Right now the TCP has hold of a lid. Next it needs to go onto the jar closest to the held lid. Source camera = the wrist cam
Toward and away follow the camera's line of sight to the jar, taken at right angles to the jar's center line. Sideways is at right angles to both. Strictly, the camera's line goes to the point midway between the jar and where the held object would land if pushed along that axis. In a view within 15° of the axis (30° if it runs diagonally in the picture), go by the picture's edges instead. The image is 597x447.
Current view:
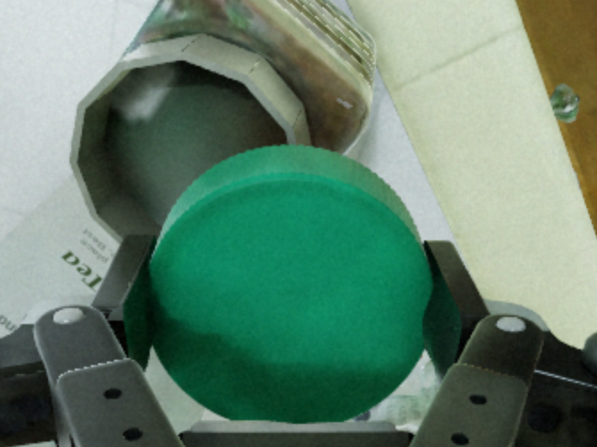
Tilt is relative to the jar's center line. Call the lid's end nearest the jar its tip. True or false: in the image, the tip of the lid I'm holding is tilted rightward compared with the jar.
False

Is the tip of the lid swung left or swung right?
It's swung left.

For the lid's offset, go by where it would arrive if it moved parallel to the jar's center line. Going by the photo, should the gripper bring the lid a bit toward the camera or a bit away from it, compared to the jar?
A bit toward the camera, 8 mm.

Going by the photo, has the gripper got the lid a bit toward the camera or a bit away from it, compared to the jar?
A bit away from the camera, 8 mm.

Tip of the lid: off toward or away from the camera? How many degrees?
Away, 8°

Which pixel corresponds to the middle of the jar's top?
(186, 174)

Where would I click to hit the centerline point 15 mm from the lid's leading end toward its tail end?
(291, 303)

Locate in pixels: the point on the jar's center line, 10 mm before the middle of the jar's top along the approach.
(175, 190)

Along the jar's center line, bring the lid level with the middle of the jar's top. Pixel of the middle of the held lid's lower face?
(296, 256)

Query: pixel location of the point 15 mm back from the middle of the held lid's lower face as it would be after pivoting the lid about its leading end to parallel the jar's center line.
(282, 308)
